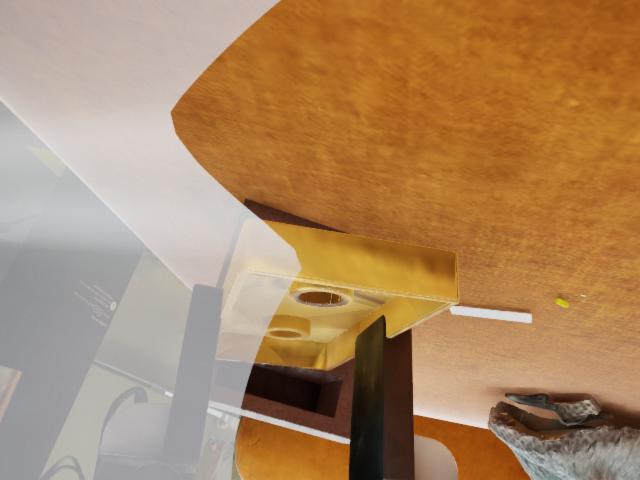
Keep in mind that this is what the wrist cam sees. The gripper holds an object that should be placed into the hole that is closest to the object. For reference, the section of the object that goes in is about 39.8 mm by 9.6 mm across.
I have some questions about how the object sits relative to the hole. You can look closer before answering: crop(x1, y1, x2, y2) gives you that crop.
crop(60, 150, 390, 480)
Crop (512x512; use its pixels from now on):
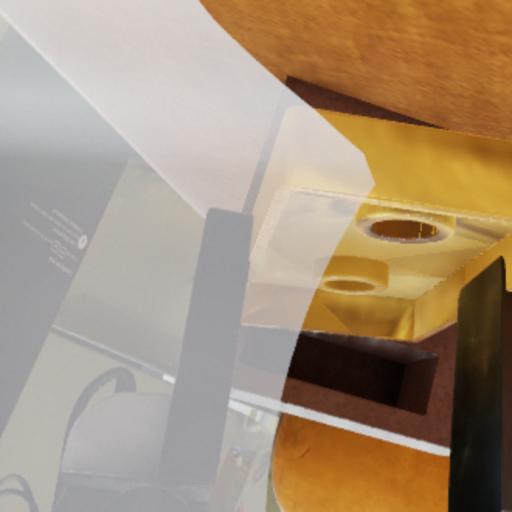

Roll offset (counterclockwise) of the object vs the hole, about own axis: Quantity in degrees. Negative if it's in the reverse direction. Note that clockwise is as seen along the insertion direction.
+10

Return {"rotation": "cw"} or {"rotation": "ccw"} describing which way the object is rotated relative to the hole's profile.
{"rotation": "ccw"}

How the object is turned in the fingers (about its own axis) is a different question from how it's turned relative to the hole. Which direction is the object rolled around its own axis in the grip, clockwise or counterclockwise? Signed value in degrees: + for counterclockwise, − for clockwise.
+2

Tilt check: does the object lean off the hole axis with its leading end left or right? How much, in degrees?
0°

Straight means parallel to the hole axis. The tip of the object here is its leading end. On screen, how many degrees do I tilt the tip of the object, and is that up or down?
3°, up

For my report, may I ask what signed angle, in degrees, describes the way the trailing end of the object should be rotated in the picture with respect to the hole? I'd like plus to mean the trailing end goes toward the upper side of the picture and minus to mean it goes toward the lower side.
-3°

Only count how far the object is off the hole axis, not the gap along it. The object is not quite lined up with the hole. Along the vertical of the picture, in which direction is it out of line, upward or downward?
Upward

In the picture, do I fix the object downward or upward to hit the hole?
Fix it downward in the picture.

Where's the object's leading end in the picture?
(325, 309)

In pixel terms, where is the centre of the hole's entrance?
(341, 358)

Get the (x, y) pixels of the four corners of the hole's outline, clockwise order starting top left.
(257, 301), (439, 355), (425, 416), (238, 363)

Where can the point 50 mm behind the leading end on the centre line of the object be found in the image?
(382, 251)

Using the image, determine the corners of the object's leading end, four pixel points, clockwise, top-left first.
(230, 275), (420, 296), (418, 343), (224, 323)

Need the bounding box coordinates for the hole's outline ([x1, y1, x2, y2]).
[238, 301, 439, 416]

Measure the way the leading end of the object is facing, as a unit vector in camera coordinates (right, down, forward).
[-0.25, 0.36, 0.90]

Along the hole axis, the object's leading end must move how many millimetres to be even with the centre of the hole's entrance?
Can't tell exactly from nearly end-on: about 14 to 35 mm. A side view would settle it.

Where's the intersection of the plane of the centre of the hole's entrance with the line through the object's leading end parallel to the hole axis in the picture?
(309, 322)

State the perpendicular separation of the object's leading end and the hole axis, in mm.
11.1 mm
